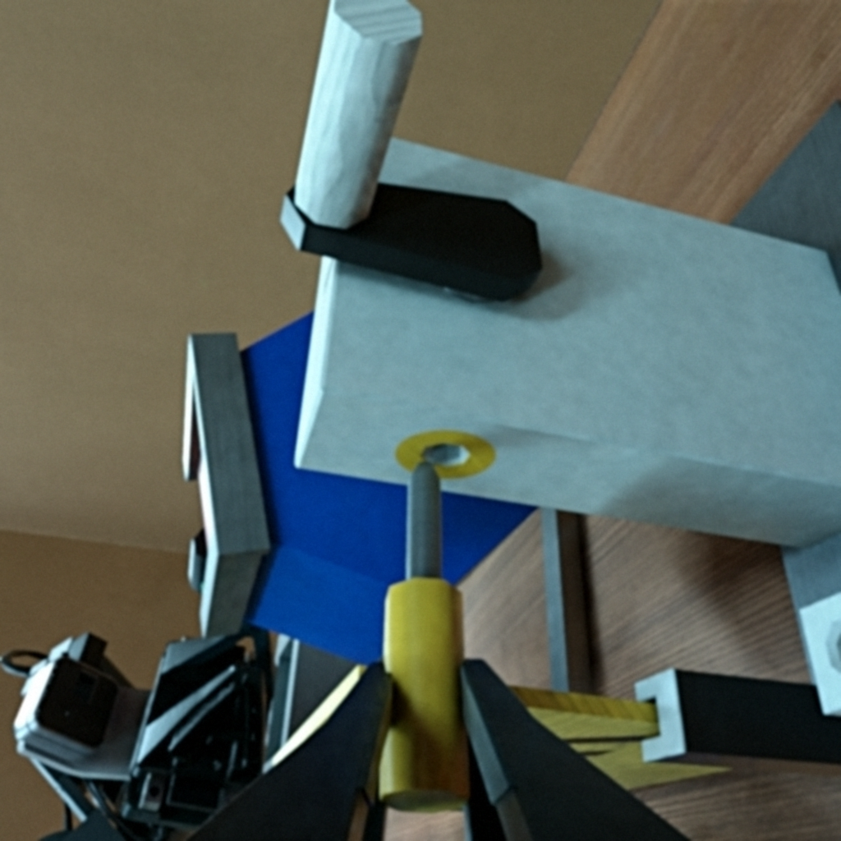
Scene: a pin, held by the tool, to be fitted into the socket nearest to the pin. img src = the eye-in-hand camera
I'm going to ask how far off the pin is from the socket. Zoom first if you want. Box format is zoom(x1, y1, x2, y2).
zoom(350, 390, 520, 560)
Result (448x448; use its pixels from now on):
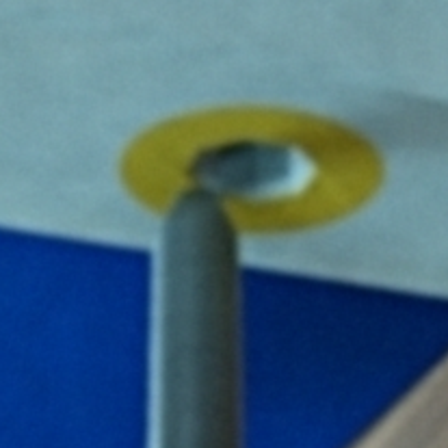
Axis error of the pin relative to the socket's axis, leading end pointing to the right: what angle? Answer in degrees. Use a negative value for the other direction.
-1
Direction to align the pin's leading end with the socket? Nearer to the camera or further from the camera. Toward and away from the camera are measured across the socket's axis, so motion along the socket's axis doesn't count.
further
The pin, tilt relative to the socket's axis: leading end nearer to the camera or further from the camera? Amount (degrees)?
9° further
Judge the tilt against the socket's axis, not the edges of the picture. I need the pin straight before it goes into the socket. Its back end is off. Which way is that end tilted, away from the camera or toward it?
Toward the camera.
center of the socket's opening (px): [251, 173]
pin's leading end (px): [197, 198]
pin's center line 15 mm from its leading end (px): [196, 329]
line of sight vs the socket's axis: 61°
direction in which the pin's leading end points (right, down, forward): [0.01, -0.75, 0.66]
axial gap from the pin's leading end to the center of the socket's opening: 4 mm
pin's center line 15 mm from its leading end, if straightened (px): [192, 342]
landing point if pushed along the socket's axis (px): [198, 163]
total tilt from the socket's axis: 9°
